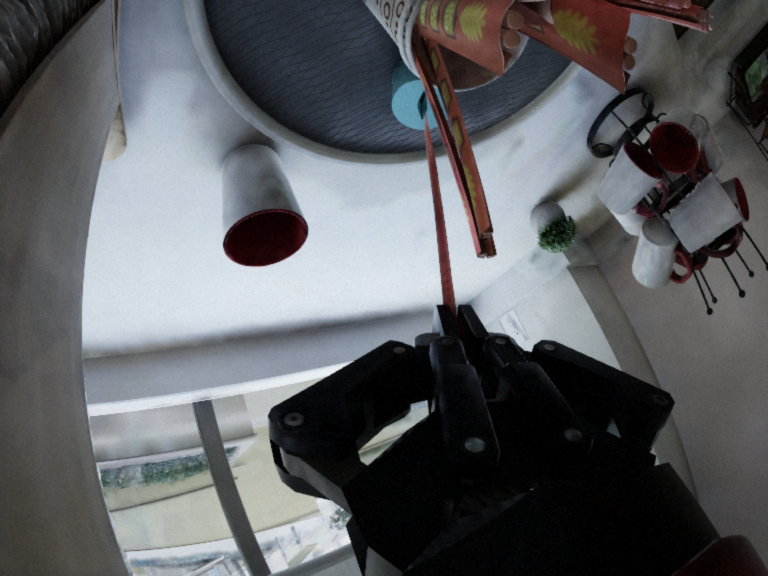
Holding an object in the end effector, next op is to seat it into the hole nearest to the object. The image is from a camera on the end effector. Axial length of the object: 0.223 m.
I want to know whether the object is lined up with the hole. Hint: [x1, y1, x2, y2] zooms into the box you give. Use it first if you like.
[340, 70, 470, 200]
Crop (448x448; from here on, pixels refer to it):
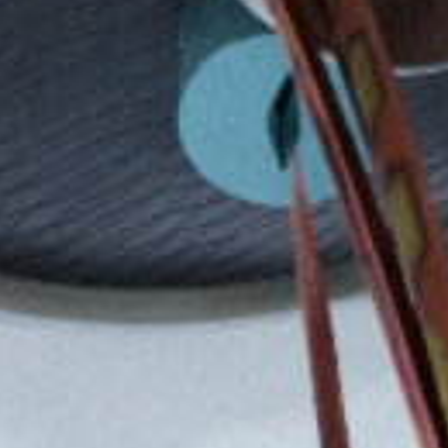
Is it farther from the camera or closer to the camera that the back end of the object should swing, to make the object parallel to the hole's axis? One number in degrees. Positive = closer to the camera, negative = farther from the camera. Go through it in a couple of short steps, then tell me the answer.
Leading end at (292, 186)
50 mm back along its center line: (309, 291)
If it were straight, that would be at (300, 302)
The difference has a component of 9.9 px closer to the camera
At about 3.36 px/mm, that's 9.9 / 3.36 = 2.9 mm
Its back end leans asin(2.9 / 50) = 3° that way, so its leading end points farther from the camera
Answer: -3
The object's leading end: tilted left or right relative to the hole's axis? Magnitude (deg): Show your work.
Leading end at (292, 186)
50 mm back along its center line: (309, 291)
If it were straight, that would be at (300, 302)
The difference has a component of 10.1 px right
At about 4.37 px/mm, that's 10.1 / 4.37 = 2.3 mm
Its back end leans asin(2.3 / 50) = 3° that way, so its leading end points left
Answer: 3° left
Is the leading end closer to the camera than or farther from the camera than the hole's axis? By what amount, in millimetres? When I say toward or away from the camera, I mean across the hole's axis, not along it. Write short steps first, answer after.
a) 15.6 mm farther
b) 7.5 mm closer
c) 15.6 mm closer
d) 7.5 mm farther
Leading end at (292, 186), hole at (284, 123)
Gap along the axis ≈ 7.2 mm
Pushed straight in, it lands at (291, 172)
Its miss has a component of 49.4 px farther from the camera
Scale that way ≈ 3.17 px/mm
Offset = 49.4 / 3.17 = 15.6 mm
Answer: a
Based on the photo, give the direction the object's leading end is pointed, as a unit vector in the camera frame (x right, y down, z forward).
[0.01, -0.84, 0.55]
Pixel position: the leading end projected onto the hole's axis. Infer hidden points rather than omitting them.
(285, 136)
